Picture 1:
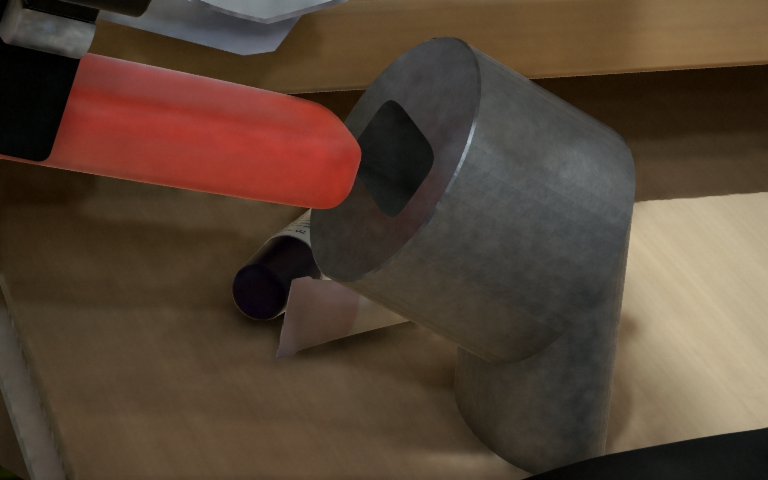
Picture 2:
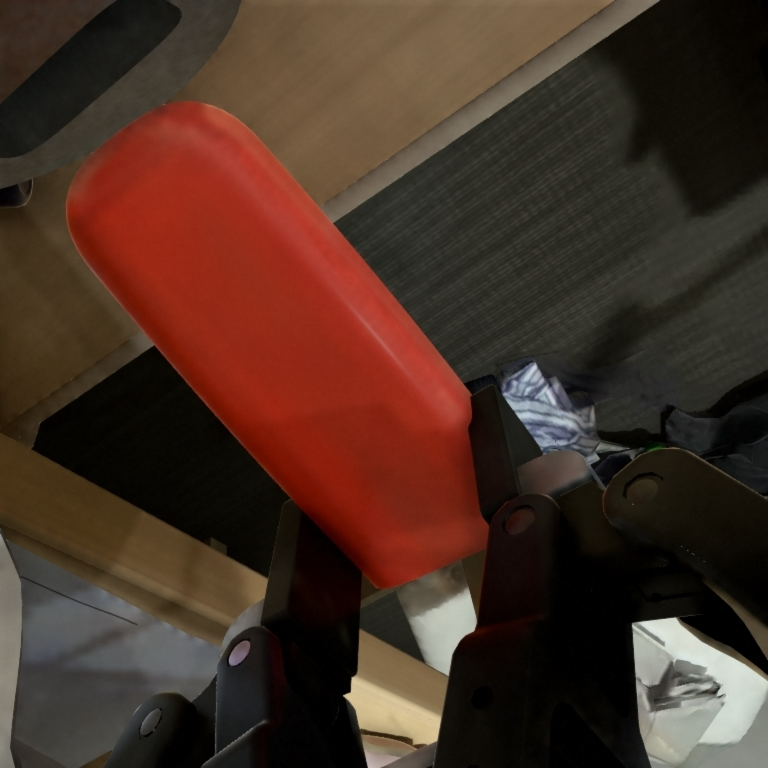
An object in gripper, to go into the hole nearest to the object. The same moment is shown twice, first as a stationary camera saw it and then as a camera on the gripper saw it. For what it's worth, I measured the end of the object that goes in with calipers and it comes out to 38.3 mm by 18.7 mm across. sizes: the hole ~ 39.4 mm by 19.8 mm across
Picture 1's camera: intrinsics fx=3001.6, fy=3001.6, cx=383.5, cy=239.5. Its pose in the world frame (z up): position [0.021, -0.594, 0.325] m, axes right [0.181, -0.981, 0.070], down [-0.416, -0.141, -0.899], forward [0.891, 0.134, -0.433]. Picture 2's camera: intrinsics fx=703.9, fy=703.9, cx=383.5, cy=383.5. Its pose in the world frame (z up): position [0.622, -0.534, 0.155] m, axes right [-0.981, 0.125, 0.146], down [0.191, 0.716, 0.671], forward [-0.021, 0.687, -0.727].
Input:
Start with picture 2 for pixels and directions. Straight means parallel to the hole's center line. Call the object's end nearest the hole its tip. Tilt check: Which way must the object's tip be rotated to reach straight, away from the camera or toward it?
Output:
The tip must be rotated 16° away from the camera.
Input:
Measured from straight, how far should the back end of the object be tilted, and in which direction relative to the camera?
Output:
16°, toward the camera
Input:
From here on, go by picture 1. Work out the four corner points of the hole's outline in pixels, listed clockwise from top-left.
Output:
(391, 90), (439, 157), (391, 226), (345, 156)
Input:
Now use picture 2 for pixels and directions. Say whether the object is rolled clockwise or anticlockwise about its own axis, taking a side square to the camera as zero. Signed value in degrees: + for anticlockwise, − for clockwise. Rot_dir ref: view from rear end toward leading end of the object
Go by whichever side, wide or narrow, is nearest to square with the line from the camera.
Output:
25
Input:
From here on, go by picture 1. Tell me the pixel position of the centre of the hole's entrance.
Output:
(391, 157)
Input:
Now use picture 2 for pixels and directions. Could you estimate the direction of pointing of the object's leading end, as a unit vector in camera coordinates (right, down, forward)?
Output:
[-0.57, -0.70, -0.43]
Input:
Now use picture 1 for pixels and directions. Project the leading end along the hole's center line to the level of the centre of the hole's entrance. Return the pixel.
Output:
(375, 174)
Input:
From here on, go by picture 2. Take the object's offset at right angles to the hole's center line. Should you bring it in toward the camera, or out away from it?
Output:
In toward the camera
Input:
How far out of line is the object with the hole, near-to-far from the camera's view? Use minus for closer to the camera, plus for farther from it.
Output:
+6.0 mm
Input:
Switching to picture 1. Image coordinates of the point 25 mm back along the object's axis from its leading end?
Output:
(250, 141)
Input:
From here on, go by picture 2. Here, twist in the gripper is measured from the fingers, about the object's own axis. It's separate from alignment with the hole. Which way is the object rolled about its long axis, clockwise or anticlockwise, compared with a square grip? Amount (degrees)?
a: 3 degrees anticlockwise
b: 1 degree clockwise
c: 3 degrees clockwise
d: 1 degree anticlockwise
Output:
a
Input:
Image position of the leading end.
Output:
(114, 135)
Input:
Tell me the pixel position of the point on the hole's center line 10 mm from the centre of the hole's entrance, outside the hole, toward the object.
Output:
(111, 139)
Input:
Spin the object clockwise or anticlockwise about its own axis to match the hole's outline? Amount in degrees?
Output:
clockwise, 2 degrees
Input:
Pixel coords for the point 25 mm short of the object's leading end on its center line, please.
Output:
(216, 254)
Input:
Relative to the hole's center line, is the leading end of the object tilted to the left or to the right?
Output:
left
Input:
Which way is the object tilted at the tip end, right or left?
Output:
Left
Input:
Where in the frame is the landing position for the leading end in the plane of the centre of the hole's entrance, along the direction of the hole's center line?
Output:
(86, 93)
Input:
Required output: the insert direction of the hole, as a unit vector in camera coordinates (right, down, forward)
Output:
[-0.55, -0.82, -0.15]
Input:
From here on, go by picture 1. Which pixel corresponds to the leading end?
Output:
(349, 160)
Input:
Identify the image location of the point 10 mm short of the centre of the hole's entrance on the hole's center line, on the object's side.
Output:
(358, 138)
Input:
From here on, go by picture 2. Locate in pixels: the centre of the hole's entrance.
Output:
(72, 83)
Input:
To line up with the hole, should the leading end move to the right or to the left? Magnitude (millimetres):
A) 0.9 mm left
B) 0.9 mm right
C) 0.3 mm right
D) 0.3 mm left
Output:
A
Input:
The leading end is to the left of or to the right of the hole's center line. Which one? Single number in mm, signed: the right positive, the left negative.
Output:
0.9
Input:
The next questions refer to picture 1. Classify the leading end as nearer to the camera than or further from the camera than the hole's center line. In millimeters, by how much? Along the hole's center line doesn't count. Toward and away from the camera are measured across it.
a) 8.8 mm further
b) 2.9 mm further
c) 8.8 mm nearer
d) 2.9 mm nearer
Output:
b
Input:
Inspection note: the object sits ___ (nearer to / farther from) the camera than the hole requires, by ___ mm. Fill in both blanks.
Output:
Farther from, 2.9 mm
